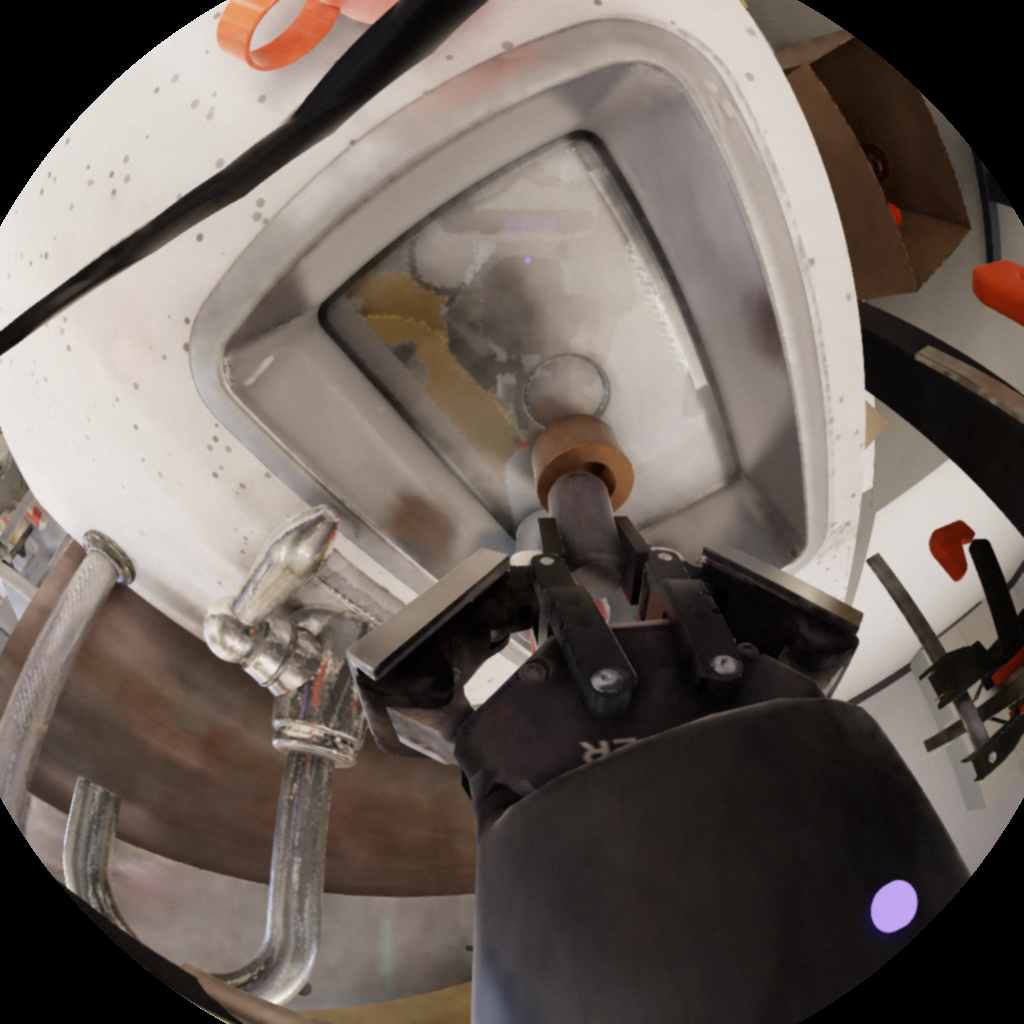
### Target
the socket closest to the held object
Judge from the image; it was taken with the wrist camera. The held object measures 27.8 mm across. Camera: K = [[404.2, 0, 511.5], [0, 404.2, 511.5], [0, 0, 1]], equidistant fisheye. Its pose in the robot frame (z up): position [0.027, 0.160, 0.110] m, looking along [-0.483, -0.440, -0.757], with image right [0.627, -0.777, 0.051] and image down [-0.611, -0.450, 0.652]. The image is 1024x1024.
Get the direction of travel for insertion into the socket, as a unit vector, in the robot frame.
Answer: [0.00, 0.00, -1.00]
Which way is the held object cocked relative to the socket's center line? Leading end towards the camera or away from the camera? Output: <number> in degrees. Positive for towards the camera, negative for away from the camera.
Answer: 0
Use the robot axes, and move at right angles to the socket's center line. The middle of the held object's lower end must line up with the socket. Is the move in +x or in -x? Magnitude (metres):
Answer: +x, 0.0040 m
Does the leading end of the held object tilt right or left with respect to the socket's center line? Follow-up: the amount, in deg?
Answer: right, 4 degrees
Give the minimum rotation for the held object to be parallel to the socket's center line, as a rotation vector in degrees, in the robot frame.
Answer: [2, 3, 0]
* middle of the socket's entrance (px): (586, 486)
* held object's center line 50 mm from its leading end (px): (591, 574)
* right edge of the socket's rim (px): (615, 478)
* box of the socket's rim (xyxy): [556, 461, 615, 509]
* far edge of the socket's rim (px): (592, 508)
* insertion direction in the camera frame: [-0.05, -0.65, 0.76]
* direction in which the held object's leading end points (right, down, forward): [0.01, -0.67, 0.74]
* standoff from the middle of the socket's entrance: 0.0019 m
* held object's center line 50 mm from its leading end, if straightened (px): (599, 572)
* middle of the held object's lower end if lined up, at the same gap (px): (587, 489)
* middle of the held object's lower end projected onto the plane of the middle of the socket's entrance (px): (576, 489)
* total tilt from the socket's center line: 4 degrees
